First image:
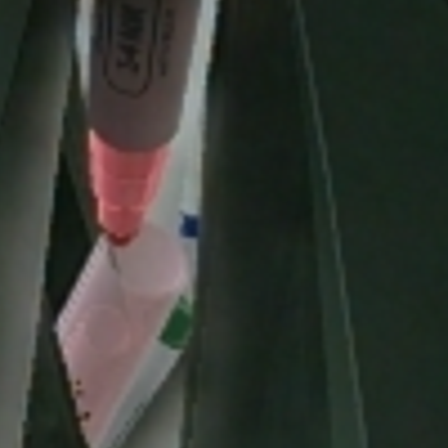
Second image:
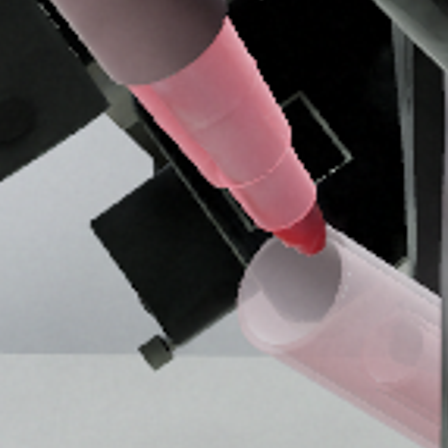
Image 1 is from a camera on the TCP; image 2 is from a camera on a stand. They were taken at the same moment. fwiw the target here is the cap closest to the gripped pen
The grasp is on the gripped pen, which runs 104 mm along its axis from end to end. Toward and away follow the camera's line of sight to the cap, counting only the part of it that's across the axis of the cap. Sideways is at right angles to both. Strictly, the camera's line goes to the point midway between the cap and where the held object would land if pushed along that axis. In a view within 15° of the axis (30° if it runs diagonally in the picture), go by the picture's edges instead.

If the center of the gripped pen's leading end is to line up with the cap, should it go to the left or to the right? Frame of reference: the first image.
Right
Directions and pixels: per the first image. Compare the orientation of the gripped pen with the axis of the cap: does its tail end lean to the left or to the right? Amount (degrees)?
11.0° left
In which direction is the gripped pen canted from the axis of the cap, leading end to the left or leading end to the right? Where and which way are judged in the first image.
Right
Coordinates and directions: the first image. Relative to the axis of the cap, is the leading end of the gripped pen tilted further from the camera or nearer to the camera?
Further
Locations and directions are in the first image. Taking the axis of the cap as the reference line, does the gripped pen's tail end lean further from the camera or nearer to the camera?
Nearer
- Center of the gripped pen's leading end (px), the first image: x=117, y=243
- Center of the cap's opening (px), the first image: x=145, y=256
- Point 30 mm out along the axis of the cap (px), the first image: x=232, y=93
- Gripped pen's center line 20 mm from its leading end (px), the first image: x=128, y=149
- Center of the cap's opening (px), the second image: x=292, y=286
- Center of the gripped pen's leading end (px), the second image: x=318, y=248
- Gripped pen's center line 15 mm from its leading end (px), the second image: x=236, y=131
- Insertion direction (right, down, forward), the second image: [0.57, 0.35, 0.75]
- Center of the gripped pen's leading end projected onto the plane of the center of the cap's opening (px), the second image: x=324, y=252
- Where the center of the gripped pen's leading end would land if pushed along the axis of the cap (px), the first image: x=115, y=247
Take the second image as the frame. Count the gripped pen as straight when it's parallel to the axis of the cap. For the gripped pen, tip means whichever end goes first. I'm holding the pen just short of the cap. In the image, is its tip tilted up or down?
Down
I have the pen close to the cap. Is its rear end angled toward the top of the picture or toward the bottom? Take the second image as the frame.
Top
